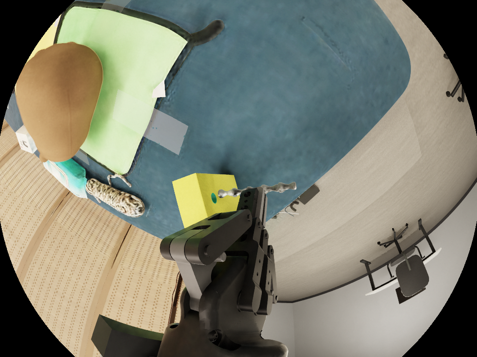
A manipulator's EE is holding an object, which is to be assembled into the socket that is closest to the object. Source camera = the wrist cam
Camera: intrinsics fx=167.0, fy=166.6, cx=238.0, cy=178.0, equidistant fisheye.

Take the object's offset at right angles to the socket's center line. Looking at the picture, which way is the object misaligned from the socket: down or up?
Up

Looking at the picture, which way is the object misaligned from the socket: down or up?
Up

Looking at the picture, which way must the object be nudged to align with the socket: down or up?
Down

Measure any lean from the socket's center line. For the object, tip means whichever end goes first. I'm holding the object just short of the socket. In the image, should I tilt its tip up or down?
Down

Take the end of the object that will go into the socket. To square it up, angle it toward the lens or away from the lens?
Toward the lens

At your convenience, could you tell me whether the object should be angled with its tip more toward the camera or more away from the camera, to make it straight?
Toward
